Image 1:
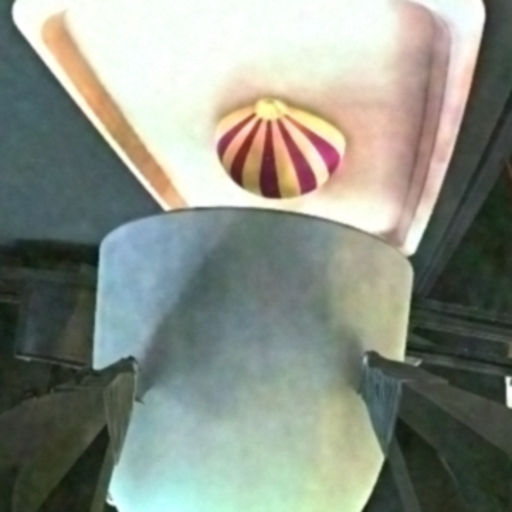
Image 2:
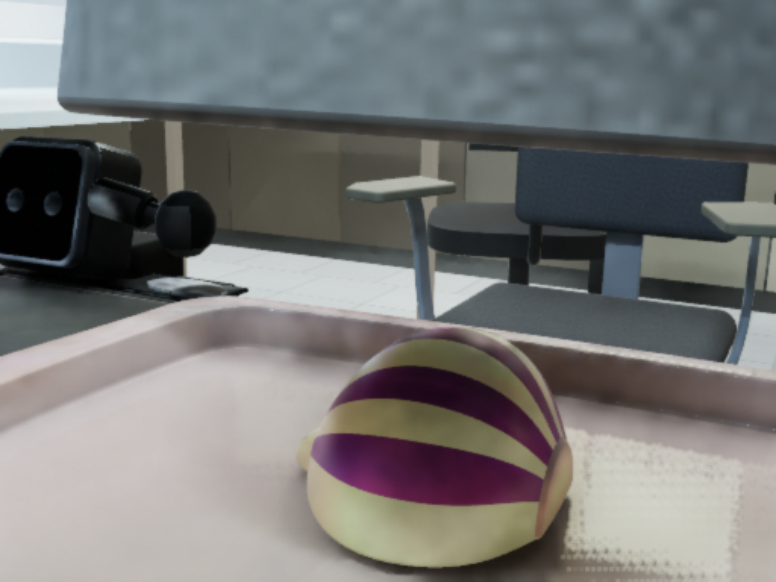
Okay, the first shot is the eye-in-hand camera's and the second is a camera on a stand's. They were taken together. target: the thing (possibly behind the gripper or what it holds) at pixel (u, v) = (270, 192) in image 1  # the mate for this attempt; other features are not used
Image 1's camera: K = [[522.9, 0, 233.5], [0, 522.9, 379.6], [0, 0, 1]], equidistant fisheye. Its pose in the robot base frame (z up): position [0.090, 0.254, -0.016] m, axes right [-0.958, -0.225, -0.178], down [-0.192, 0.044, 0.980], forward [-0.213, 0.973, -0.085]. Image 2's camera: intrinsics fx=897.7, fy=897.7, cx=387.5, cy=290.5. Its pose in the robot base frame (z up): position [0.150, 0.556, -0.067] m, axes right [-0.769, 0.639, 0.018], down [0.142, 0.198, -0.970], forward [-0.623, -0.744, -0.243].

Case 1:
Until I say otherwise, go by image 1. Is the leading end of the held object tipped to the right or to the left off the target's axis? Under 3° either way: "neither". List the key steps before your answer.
Leading end at (256, 266)
50 mm back along its center line: (245, 390)
If it were straight, that would be at (234, 388)
The difference has a component of 11.4 px to the right
At about 2.58 px/mm, that's 11.4 / 2.58 = 4.4 mm
Its rear end leans asin(4.4 / 50) = 5° that way, so its leading end points to the left
Answer: Left
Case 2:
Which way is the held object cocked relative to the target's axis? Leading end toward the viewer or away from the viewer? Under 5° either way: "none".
none
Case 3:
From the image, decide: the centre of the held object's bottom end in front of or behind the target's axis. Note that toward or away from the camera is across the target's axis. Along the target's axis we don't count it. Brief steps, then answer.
Image 1: leading end at (256, 266), target at (270, 192)
Image 2: leading end at (467, 144), target at (452, 337)
Let g be the gap along the axis, d the offset away from image 1's camera, and s the offset to the right in image 1
s ≈ -0.4 mm
In image 1 it looks 30.6 mm out along the axis: 0.9 g + 0.44 d = 30.6
In image 2 it looks 1.3 mm across the axis (right is positive): 0.84 d + 0.55 s = 1.3
Solving: g = 33.1 mm, d = 1.8 mm
Answer: Behind
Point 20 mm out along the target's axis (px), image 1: (262, 235)
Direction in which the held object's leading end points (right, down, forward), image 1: [0.09, -0.99, 0.09]
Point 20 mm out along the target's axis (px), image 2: (456, 222)
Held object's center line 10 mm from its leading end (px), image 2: (472, 81)
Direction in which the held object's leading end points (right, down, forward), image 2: [-0.07, 0.98, 0.17]
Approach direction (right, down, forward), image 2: [-0.02, 0.97, 0.24]
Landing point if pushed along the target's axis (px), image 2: (459, 339)
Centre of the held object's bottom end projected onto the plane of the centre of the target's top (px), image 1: (269, 194)
